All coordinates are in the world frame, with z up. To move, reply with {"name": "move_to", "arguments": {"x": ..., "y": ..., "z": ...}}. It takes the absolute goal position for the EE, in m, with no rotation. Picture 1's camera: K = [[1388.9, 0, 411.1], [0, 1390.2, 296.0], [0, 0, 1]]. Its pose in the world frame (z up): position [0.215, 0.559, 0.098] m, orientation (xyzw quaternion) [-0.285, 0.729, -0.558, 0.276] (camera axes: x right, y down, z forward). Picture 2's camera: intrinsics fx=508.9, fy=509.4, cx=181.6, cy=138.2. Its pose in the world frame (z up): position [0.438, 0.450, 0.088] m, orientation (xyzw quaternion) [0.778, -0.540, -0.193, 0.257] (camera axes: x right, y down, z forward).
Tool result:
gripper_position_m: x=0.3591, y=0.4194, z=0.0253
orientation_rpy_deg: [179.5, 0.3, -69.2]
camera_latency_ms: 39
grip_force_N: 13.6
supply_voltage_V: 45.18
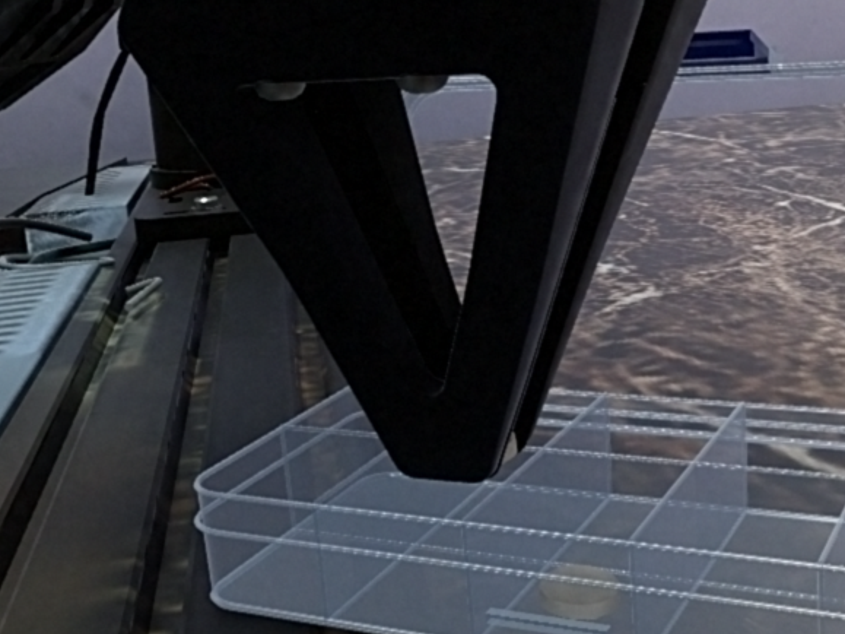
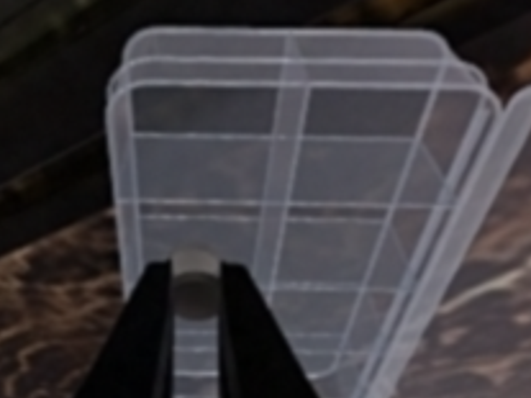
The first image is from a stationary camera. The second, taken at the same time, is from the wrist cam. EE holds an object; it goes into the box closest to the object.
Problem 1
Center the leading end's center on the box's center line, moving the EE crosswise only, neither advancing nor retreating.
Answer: {"name": "move_to", "arguments": {"x": 0.3672, "y": 0.4218, "z": 0.0253}}
